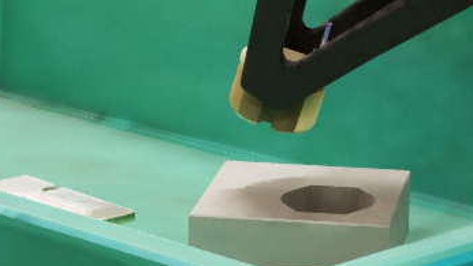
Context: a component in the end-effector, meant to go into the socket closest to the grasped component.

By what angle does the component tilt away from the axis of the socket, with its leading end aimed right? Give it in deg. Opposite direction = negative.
-16
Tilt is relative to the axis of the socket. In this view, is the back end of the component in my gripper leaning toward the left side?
No
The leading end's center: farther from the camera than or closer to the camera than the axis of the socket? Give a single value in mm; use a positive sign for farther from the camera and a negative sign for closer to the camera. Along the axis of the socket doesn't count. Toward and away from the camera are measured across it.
4.1
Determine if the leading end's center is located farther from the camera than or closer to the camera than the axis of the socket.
Farther
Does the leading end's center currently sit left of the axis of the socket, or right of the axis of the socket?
Left
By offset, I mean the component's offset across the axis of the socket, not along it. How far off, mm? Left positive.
17.9 mm
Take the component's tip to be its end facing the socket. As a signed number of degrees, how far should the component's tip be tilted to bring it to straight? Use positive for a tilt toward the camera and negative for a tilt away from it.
+6°
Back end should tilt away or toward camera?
away
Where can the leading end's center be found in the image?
x=269, y=117
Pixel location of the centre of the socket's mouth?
x=328, y=199
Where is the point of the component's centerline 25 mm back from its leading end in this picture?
x=293, y=41
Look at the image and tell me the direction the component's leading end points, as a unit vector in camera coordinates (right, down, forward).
[-0.27, 0.89, 0.37]
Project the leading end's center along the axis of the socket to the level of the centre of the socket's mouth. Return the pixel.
x=268, y=194
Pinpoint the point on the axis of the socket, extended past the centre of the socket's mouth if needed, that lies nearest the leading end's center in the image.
x=329, y=122
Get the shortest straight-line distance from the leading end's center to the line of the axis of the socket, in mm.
18.4 mm
